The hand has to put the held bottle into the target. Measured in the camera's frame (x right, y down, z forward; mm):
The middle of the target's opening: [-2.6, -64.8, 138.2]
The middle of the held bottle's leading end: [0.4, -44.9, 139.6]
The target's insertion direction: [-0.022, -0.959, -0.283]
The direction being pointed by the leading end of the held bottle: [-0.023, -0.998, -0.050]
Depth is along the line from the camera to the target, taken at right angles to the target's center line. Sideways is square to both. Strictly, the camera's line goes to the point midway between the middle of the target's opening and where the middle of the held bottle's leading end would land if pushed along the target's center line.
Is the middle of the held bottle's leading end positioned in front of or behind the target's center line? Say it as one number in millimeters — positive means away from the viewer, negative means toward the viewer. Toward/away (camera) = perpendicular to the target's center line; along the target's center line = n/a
-4
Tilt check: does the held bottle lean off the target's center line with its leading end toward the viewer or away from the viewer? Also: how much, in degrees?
14° away
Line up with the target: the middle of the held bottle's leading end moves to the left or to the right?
Left
